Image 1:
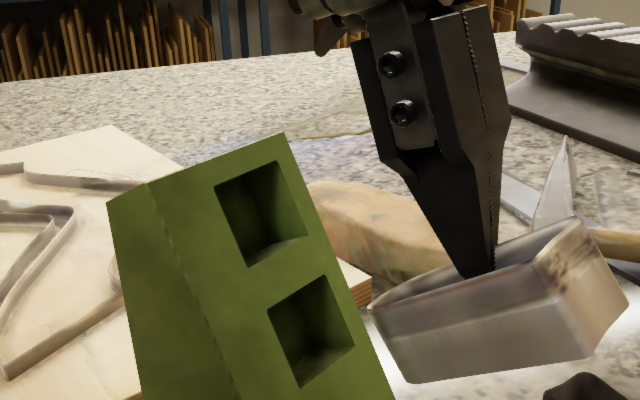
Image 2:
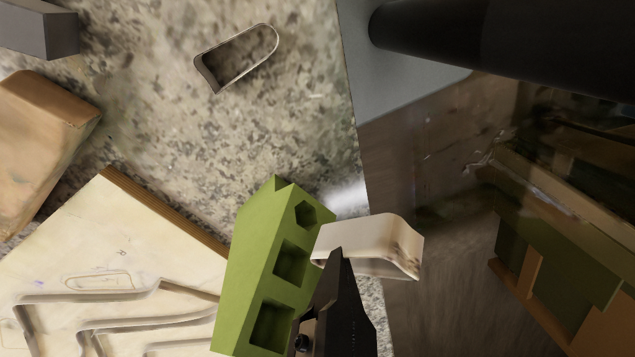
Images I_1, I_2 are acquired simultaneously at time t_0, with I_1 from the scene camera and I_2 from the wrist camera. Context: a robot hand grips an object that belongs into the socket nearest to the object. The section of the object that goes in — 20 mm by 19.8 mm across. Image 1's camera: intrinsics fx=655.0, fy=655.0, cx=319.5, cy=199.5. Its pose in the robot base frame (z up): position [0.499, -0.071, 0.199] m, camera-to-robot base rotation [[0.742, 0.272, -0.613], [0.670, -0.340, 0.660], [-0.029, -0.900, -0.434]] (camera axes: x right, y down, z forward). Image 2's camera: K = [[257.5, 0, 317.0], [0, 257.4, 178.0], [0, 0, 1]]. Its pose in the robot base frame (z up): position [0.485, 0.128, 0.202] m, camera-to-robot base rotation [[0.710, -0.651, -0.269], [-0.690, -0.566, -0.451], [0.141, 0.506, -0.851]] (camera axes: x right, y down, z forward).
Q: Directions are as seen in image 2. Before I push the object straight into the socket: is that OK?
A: No. Tilt the object's back end 7° toward the top of the picture and 6° away from the viewer, pivoting on its leading end. Move the object 5.1 mm toward the bottom of the picture. Then push it straight in.
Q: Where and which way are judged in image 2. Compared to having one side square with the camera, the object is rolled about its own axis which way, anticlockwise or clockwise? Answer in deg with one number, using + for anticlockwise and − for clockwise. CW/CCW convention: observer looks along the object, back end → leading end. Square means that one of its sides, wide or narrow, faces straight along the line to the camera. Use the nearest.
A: -25
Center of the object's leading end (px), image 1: [392, 334]
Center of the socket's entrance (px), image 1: [312, 329]
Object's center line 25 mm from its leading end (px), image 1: [466, 312]
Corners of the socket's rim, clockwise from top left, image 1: [265, 310], [325, 273], [355, 346], [299, 389]
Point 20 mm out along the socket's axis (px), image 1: [362, 324]
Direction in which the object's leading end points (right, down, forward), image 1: [-0.58, 0.34, 0.74]
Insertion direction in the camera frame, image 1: [-0.63, 0.20, 0.75]
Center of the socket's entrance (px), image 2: [292, 262]
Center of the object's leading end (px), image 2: [319, 248]
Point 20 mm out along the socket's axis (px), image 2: [313, 258]
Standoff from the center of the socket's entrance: 26.4 mm
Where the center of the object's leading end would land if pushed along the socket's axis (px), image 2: [291, 254]
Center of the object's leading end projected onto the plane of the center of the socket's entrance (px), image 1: [325, 338]
